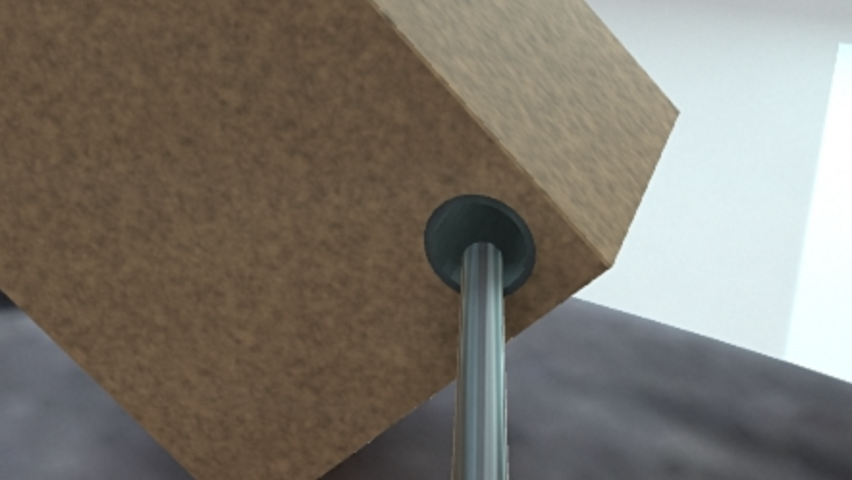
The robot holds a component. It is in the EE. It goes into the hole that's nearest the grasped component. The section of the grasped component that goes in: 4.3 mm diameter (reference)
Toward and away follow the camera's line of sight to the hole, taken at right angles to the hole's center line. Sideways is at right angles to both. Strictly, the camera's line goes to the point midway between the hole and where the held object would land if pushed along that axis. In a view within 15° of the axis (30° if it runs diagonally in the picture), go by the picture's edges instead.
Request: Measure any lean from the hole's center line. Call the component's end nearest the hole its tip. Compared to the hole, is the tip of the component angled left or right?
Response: Left.
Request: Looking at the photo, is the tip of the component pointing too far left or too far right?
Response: It's pointing too far left.
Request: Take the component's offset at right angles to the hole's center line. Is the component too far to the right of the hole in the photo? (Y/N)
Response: Y
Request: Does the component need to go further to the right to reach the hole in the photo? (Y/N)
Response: N
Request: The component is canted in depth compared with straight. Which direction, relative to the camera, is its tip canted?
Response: Away from the camera
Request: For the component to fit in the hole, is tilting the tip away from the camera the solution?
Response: No
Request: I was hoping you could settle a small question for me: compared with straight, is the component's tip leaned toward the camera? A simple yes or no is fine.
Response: No
